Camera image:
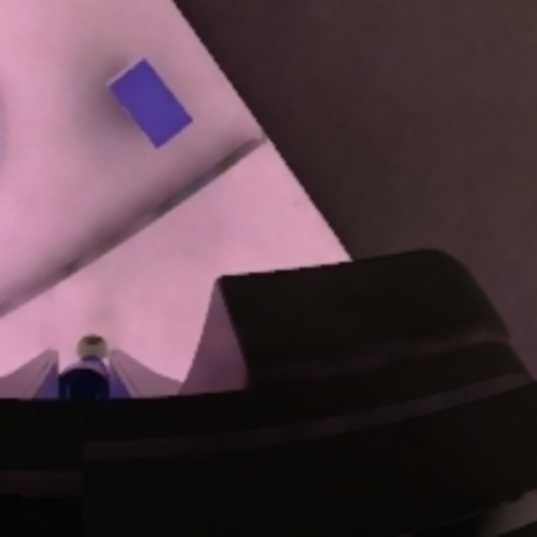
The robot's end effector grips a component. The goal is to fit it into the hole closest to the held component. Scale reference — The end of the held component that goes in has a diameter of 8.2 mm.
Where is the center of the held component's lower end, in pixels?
(90, 370)

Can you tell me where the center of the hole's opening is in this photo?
(92, 349)

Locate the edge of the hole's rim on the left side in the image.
(76, 349)

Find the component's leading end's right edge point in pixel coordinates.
(106, 369)

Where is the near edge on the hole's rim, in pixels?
(92, 335)

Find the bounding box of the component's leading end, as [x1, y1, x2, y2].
[75, 355, 106, 384]

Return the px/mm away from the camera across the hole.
3.0

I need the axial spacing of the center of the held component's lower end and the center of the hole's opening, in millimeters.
20 mm

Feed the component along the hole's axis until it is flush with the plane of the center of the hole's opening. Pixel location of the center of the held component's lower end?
(90, 341)

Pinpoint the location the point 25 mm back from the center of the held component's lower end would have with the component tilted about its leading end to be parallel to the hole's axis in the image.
(91, 415)

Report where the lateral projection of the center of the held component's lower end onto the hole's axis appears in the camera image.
(93, 378)

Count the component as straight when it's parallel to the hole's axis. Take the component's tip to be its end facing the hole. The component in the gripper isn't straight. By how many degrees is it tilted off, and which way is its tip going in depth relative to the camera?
14.7°, tip away from the camera

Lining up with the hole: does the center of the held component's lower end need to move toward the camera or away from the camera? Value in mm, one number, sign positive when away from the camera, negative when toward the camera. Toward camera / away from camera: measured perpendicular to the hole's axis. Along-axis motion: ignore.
3

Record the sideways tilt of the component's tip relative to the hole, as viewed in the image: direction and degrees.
Right, 4.2°

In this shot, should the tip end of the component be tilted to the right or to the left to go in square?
It should be tilted to the left.
